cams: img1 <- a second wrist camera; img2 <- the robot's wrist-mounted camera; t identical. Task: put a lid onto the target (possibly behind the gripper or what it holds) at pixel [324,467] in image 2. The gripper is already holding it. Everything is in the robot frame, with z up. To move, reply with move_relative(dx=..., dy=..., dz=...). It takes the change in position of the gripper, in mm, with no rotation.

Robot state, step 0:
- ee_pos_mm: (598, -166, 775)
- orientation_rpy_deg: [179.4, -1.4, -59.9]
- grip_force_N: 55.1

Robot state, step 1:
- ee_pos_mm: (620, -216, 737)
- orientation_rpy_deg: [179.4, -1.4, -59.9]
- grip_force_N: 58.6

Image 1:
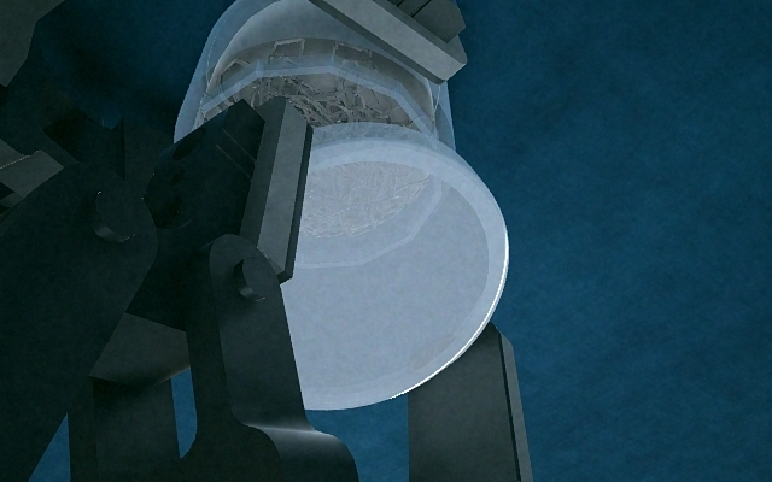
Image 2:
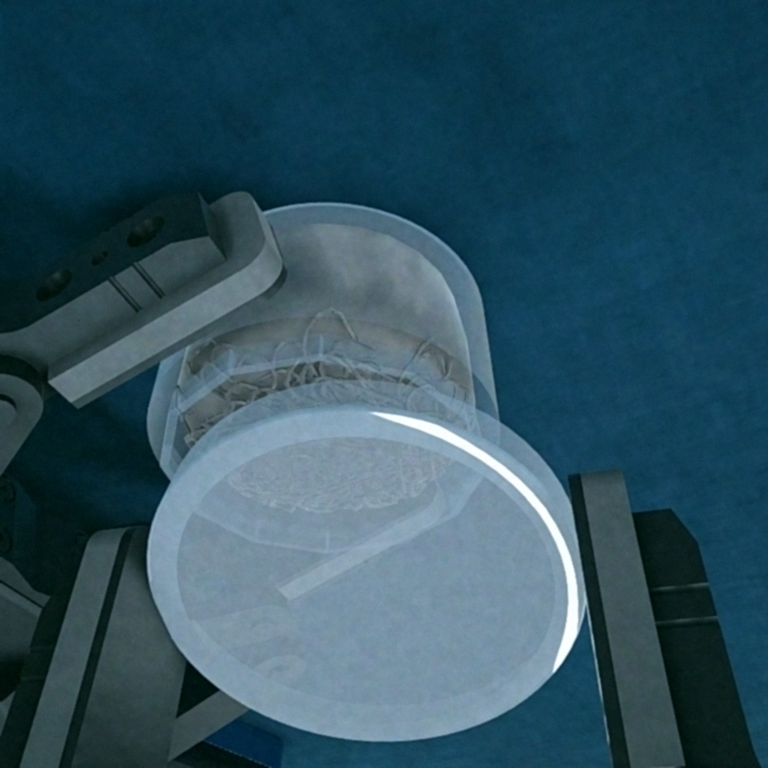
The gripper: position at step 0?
(598, -166, 775)
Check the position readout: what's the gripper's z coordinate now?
737
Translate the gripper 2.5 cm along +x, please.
move_relative(dx=25, dy=0, dz=0)
